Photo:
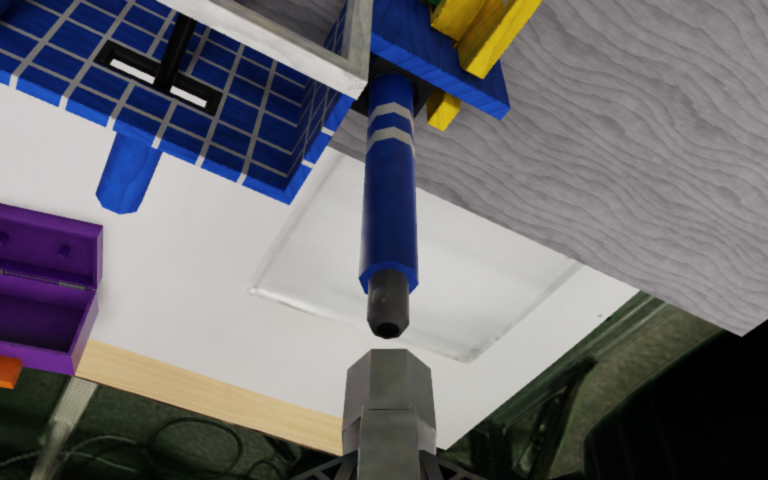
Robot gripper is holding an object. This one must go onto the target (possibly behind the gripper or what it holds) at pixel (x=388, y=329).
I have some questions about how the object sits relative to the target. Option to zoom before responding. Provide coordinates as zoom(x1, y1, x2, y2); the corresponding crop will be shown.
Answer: zoom(270, 240, 510, 480)
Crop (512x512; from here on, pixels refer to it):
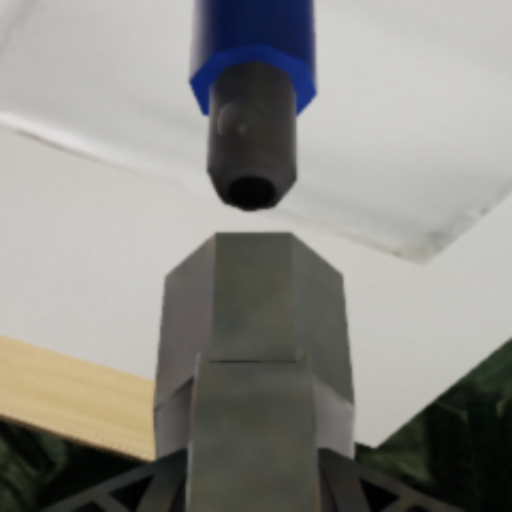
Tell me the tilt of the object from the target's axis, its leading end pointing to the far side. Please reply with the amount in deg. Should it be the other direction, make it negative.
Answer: 17
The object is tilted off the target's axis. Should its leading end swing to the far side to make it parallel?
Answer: No
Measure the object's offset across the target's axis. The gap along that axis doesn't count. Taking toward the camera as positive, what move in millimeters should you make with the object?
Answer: 5.1 mm
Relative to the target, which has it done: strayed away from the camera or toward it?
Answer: away
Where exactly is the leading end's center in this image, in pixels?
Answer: [254, 303]
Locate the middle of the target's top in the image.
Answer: [251, 191]
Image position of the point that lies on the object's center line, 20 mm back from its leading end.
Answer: [254, 461]
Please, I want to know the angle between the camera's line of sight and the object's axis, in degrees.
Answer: 37°
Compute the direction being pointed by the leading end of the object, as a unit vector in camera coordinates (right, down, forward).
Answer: [0.01, -0.43, 0.90]
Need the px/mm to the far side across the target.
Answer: 6.9
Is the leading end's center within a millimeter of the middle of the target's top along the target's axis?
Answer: No
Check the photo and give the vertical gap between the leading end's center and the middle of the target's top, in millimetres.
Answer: 8.8 mm
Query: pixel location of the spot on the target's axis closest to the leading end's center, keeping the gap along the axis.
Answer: [250, 269]
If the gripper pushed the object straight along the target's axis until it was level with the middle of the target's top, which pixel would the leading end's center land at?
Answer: [255, 226]
